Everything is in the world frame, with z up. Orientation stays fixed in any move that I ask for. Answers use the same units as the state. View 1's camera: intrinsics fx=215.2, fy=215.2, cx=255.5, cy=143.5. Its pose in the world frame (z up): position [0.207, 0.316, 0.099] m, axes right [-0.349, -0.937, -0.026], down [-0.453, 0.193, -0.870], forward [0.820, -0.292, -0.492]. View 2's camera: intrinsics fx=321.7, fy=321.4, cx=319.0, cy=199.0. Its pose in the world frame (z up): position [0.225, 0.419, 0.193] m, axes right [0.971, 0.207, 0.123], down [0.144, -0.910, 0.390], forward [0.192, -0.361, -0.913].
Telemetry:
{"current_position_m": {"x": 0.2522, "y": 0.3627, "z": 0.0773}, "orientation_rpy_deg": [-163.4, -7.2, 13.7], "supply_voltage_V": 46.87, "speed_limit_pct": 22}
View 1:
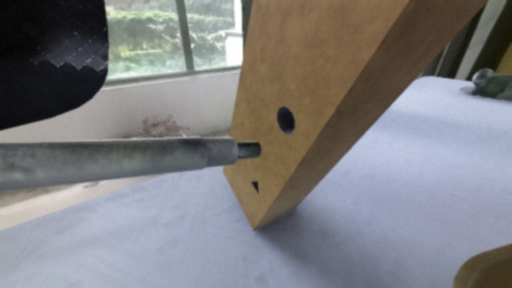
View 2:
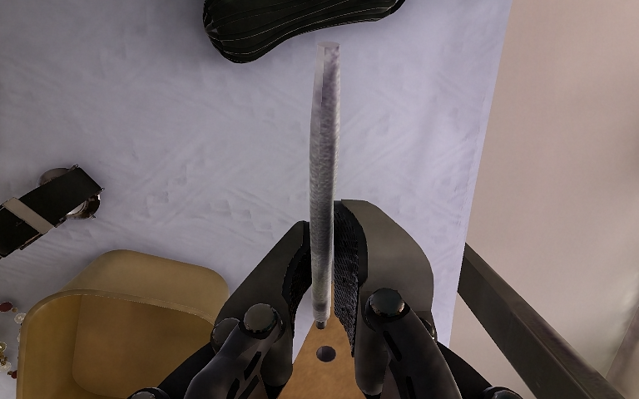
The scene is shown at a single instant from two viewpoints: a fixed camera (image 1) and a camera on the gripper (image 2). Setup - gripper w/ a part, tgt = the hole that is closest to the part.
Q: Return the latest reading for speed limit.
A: 22%

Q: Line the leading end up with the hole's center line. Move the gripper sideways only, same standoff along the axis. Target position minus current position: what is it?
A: {"x": 0.0021, "y": 0.0004, "z": 0.0067}
